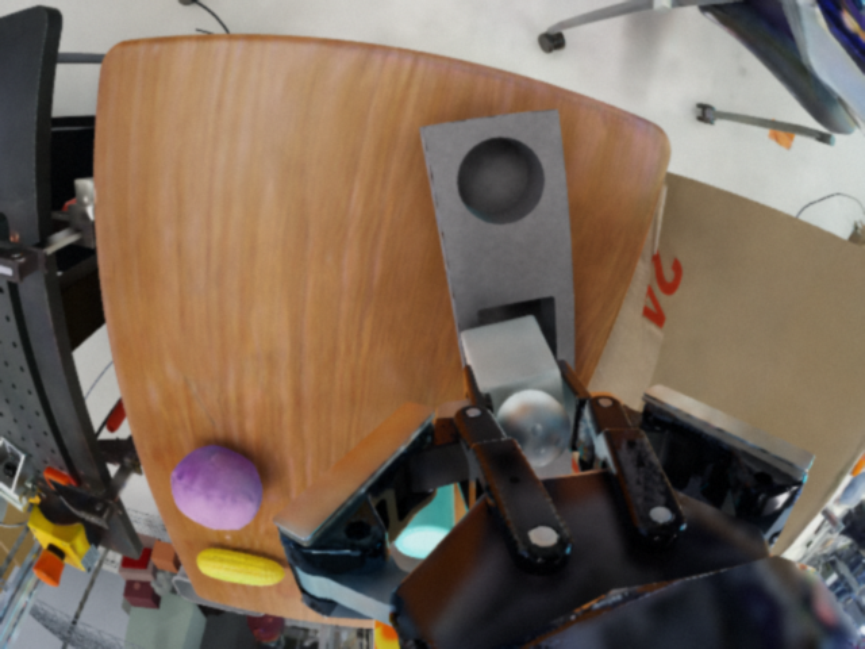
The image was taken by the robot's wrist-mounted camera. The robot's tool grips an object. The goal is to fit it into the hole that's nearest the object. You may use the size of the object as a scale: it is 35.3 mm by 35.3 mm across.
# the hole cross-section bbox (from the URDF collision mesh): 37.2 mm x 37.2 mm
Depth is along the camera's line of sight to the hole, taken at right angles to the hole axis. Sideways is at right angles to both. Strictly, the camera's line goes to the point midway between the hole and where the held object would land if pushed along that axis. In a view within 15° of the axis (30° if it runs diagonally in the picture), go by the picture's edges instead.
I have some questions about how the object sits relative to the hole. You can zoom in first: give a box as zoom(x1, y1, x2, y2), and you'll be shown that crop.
zoom(380, 240, 720, 580)
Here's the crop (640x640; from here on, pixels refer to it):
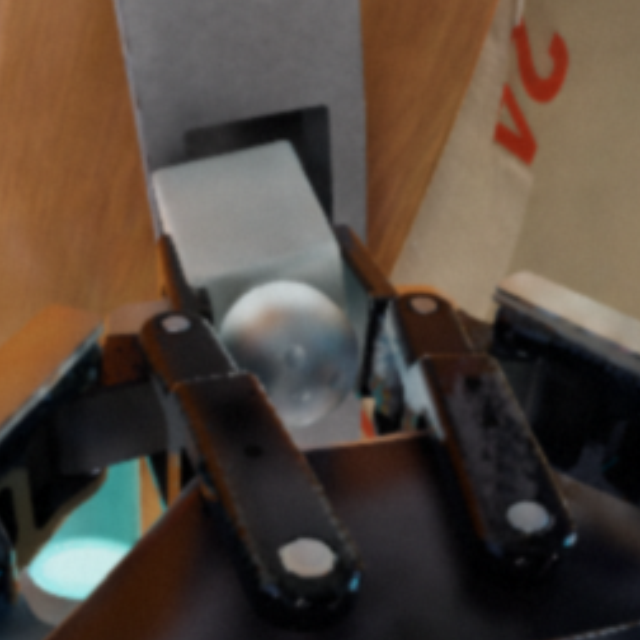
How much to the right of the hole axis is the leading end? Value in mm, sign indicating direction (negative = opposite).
-10.7
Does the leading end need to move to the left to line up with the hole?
No
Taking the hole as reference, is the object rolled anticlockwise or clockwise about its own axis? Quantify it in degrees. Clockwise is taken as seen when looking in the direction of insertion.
Anticlockwise, 3 deg
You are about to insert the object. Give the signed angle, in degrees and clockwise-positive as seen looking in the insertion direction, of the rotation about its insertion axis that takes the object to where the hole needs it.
+3°
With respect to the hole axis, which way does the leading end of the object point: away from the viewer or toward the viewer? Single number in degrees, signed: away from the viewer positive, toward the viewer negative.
10
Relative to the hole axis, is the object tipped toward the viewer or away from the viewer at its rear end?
Toward
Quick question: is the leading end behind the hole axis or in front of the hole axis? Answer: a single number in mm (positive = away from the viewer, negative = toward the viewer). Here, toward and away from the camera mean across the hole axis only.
3.2
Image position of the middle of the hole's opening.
[262, 182]
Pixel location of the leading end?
[232, 218]
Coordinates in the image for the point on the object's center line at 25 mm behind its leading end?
[249, 259]
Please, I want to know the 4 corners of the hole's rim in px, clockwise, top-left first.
[182, 130], [328, 103], [333, 228], [200, 255]
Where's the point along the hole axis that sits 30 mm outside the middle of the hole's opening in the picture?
[294, 246]
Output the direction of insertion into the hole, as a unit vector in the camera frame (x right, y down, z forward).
[-0.06, -0.45, 0.89]
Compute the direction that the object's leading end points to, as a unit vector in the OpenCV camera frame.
[0.01, -0.29, 0.96]
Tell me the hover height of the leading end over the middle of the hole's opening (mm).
4.8 mm
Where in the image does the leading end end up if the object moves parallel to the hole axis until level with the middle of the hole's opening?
[229, 209]
